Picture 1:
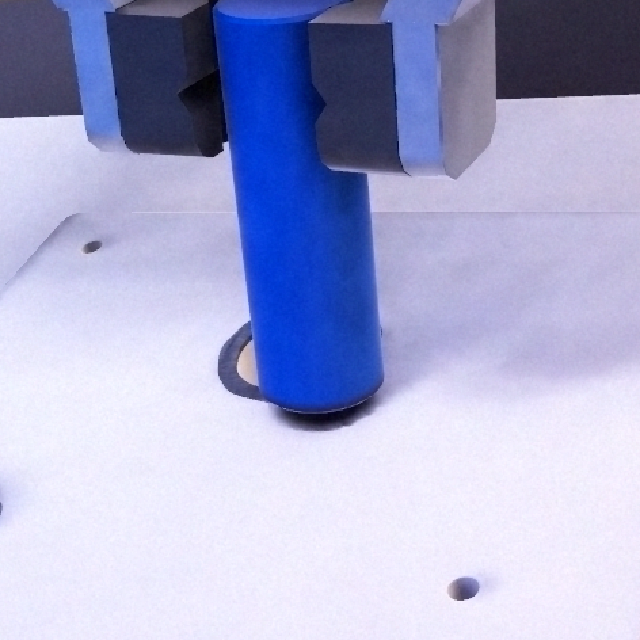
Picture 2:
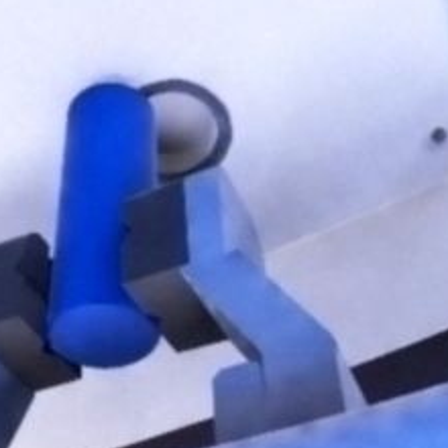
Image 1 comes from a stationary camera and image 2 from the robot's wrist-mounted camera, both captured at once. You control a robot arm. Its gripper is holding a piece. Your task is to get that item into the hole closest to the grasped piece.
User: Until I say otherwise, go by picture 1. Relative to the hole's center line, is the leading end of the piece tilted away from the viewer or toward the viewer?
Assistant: toward
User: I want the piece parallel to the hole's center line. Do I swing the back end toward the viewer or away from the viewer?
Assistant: toward
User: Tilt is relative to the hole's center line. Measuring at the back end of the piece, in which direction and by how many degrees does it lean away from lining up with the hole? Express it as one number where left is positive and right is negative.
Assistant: -10°
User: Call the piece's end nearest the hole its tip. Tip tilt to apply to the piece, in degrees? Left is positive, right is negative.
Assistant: -10°
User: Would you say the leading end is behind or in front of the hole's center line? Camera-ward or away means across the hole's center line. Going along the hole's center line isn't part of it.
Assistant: in front
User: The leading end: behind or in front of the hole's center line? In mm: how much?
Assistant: 11.7 mm in front
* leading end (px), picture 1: [321, 382]
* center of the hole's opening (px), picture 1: [298, 348]
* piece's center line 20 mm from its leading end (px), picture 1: [306, 236]
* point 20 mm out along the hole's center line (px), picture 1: [257, 220]
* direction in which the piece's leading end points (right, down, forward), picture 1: [0.11, 0.90, 0.43]
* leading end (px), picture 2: [111, 116]
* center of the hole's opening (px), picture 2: [171, 134]
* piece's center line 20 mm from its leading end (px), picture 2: [108, 193]
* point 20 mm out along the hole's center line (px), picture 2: [177, 192]
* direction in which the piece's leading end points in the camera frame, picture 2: [0.07, -0.69, 0.72]
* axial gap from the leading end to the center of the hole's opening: 1.9 mm
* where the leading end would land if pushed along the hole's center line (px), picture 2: [111, 112]
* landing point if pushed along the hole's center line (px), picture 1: [325, 394]
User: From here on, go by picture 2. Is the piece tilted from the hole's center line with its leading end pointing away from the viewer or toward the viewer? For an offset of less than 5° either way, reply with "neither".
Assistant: toward
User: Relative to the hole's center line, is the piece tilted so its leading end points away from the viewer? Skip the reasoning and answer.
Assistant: no
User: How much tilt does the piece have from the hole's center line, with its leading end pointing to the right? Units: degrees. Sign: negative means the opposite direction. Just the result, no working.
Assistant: 2
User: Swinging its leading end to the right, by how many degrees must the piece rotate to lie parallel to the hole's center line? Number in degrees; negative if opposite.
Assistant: -2
